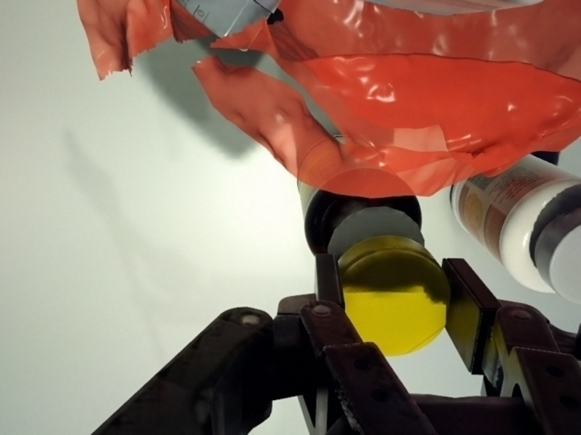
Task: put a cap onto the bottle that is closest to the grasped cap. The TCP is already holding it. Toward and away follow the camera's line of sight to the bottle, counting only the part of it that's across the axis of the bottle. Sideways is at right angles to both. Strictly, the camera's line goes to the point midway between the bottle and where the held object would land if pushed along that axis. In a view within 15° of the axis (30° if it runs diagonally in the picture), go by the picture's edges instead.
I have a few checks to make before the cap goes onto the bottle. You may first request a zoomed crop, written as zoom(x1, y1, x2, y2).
zoom(220, 170, 480, 430)
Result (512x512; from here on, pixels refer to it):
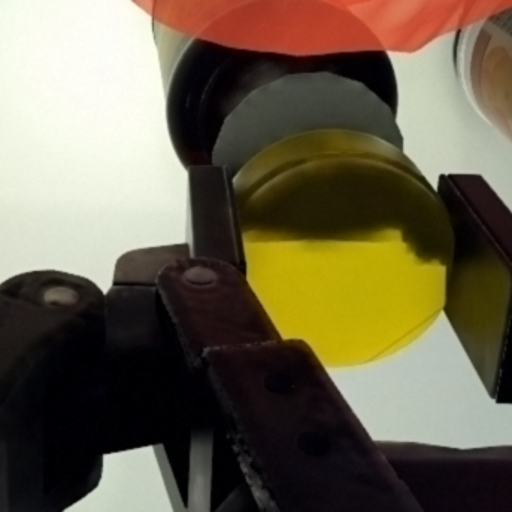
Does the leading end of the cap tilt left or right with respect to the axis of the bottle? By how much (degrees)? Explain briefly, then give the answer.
Leading end at (325, 229)
10 mm back along its center line: (335, 257)
If it were straight, that would be at (338, 257)
The difference has a component of 2.6 px left
At about 5.87 px/mm, that's 2.6 / 5.87 = 0.4 mm
Its back end leans asin(0.4 / 10) = 2° that way, so its leading end points right
So: Right, 2°
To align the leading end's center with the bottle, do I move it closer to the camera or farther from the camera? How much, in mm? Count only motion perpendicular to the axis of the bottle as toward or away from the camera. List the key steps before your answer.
Leading end at (325, 229), bottle at (308, 163)
Gap along the axis ≈ 8.1 mm
Pushed straight on, it lands at (316, 208)
Its miss has a component of 44.8 px farther from the camera
Scale that way ≈ 4.74 px/mm
Offset = 44.8 / 4.74 = 9.5 mm
So: Closer, 9.5 mm
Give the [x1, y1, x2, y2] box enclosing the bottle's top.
[212, 72, 404, 248]
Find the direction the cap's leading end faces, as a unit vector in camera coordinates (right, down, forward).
[0.02, -0.35, 0.94]
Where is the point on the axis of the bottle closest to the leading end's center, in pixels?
(317, 182)
